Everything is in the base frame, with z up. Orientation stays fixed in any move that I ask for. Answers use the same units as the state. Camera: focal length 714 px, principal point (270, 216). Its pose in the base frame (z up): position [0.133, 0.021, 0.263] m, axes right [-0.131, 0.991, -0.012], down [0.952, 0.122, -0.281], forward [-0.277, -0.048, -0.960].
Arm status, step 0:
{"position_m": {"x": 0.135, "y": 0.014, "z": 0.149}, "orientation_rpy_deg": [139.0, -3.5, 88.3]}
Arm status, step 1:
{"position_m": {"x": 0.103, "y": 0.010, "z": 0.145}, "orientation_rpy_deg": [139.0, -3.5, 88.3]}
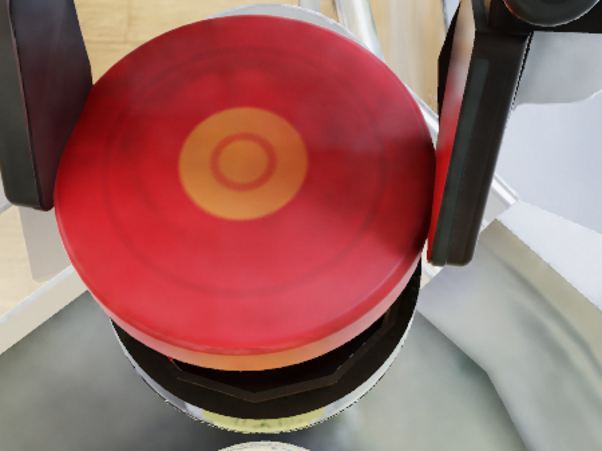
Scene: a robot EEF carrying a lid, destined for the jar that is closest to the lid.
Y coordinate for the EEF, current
0.010 m

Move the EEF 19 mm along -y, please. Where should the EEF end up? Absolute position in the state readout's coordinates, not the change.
{"x": 0.103, "y": -0.009, "z": 0.145}

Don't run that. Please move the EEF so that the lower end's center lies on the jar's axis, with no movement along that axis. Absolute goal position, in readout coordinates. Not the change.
{"x": 0.110, "y": 0.013, "z": 0.145}

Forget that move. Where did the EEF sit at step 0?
{"x": 0.135, "y": 0.014, "z": 0.149}
